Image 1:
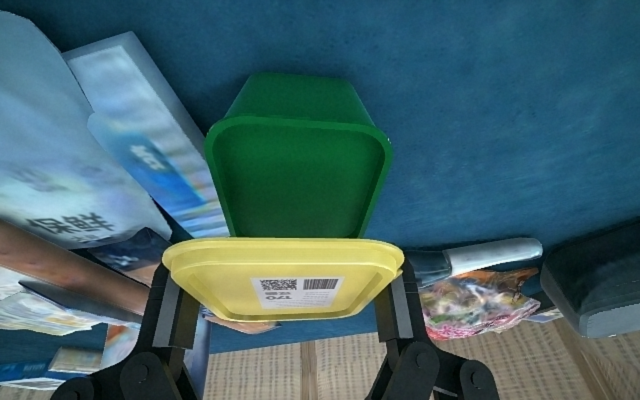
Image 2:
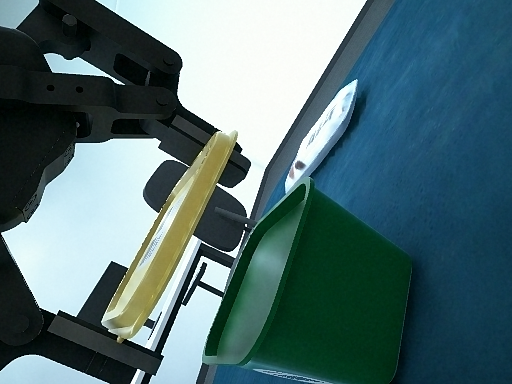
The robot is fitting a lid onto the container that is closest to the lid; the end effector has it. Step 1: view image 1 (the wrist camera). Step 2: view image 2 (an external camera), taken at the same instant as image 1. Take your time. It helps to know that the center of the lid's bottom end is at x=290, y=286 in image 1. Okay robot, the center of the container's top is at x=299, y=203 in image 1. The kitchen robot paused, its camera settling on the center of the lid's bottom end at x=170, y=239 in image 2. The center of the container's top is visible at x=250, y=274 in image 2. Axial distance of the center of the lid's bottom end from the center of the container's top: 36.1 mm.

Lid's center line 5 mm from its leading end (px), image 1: x=290, y=298
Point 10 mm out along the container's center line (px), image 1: x=299, y=221
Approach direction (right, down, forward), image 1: [-0.04, -0.77, 0.63]
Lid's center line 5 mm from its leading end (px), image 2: x=158, y=233
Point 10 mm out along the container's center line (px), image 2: x=228, y=264
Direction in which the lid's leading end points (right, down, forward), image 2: [0.84, 0.49, 0.23]
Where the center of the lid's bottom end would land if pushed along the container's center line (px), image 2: x=254, y=278
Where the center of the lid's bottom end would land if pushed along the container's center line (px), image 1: x=292, y=215
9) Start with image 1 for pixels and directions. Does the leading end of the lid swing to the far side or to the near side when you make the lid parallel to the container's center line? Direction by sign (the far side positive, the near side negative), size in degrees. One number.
8
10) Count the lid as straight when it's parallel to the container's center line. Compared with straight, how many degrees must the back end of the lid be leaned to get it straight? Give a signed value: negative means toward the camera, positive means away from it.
-8°
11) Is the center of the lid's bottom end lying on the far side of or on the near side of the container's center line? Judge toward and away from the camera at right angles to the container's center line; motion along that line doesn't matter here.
Far side
